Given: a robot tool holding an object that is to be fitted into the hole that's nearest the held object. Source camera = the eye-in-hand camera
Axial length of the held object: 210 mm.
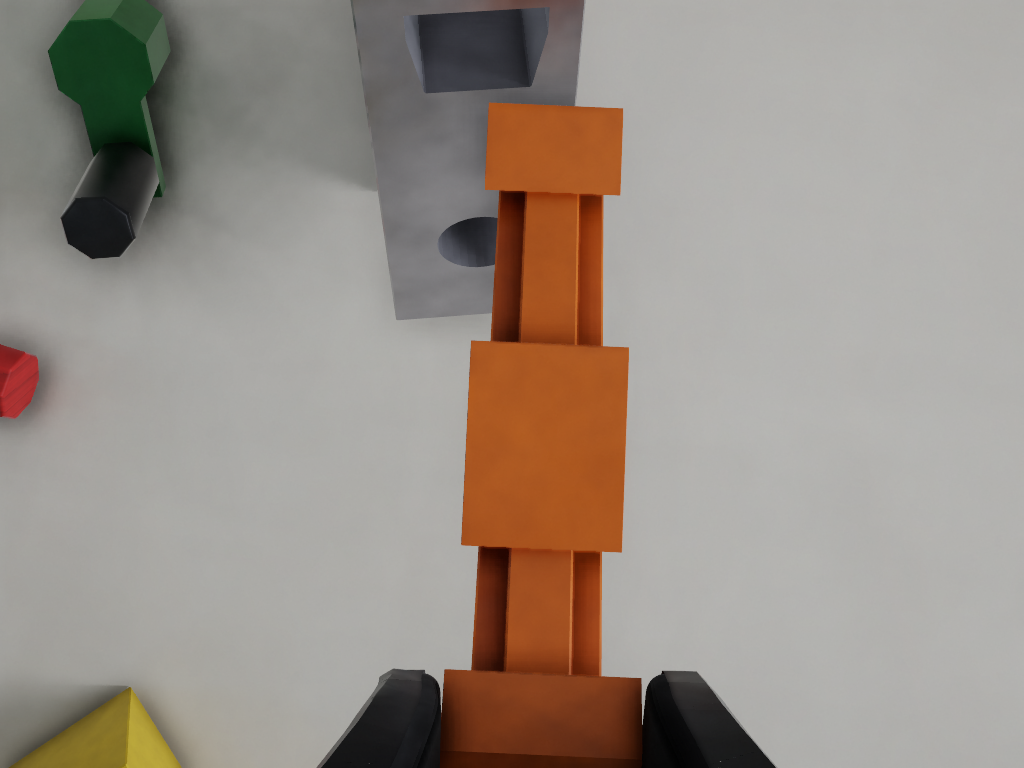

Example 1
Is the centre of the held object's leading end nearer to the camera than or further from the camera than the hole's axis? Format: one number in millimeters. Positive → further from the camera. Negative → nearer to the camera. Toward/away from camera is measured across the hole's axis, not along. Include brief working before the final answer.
Leading end at (553, 138), hole at (477, 52)
Gap along the axis ≈ 12.6 mm
Pushed straight in, it lands at (544, 77)
Its miss has a component of 33.7 px further from the camera
Scale that way ≈ 4.54 px/mm
Offset = 33.7 / 4.54 = 7.4 mm
So: 7.4

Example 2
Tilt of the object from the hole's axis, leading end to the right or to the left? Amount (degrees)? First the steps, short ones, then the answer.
Leading end at (553, 138)
50 mm back along its center line: (544, 429)
If it were straight, that would be at (596, 429)
The difference has a component of 51.3 px to the left
At about 7.48 px/mm, that's 51.3 / 7.48 = 6.9 mm
Its rear end leans asin(6.9 / 50) = 8° that way, so its leading end points to the right
So: 8° right

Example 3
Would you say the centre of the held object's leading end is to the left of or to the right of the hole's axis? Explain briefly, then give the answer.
Leading end at (553, 138), hole at (477, 52)
Gap along the axis ≈ 12.6 mm
Pushed straight in, it lands at (544, 77)
Its miss has a component of 63.3 px to the right
Scale that way ≈ 6.38 px/mm
Offset = 63.3 / 6.38 = 9.9 mm
So: right

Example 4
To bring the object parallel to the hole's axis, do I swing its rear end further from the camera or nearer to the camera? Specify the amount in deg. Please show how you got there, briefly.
If it were straight, the object would be seen about 50° from end-on
It's seen about 50° from end-on
Its rear end leans 50 - 50 = 0°
So: 0°
